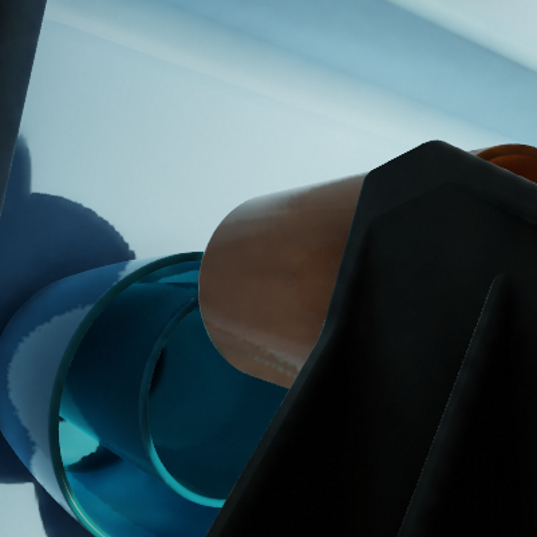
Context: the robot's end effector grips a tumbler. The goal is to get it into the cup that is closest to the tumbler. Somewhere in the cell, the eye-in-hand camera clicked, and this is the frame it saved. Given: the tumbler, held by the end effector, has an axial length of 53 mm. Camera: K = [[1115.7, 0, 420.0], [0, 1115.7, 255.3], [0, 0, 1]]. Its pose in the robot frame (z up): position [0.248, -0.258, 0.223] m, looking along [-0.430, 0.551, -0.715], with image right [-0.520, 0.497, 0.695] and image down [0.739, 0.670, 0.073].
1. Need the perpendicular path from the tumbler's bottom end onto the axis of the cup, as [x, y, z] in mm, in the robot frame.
[11.3, 19.1, 0.0]
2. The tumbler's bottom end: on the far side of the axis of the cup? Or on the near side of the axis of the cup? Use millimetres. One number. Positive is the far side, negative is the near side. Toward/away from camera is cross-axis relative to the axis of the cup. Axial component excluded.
-11
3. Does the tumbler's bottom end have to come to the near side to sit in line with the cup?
No
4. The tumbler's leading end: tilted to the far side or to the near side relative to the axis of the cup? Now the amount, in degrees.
Near side, 1°
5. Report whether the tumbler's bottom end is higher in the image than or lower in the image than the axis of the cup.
Higher
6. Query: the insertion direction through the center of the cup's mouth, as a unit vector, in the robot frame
[0.00, 0.00, -1.00]
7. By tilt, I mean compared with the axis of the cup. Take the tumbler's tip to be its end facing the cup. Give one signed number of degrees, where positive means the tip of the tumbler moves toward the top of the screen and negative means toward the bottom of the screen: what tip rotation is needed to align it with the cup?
4
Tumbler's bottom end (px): [271, 286]
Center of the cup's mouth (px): [242, 394]
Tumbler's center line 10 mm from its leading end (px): [311, 288]
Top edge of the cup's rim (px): [266, 291]
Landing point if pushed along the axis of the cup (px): [216, 277]
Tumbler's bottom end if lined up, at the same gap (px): [297, 409]
